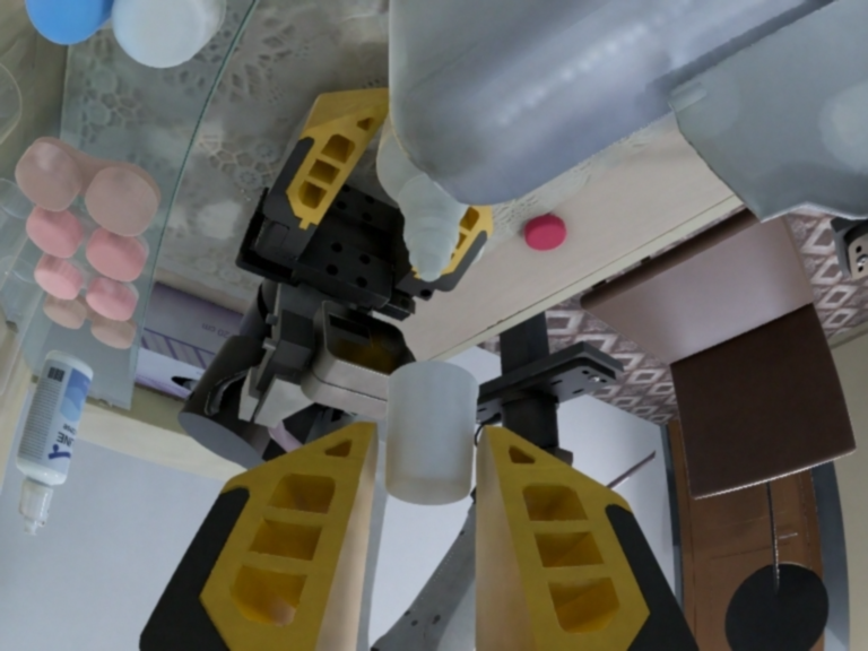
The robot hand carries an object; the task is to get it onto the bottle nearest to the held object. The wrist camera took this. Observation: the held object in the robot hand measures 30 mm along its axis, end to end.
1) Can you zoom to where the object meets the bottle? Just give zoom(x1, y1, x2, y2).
zoom(260, 180, 590, 510)
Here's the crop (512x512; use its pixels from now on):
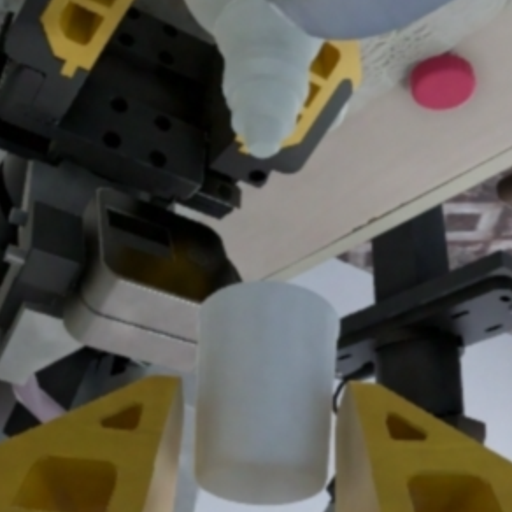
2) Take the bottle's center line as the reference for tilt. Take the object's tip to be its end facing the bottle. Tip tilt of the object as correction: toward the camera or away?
As correction, the tip should be tilted 11.6° toward the camera.
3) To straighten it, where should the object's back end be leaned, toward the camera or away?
It should be leaned away from the camera.
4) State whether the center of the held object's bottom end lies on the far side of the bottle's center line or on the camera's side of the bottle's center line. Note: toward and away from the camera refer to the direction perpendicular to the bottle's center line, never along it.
far side
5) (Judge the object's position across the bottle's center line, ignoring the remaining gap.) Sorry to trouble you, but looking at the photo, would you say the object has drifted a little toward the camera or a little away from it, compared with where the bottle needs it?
away
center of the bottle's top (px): [262, 150]
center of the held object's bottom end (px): [267, 322]
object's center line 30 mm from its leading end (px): [260, 485]
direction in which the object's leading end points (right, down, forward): [0.04, -0.75, 0.66]
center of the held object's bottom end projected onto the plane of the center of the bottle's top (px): [273, 161]
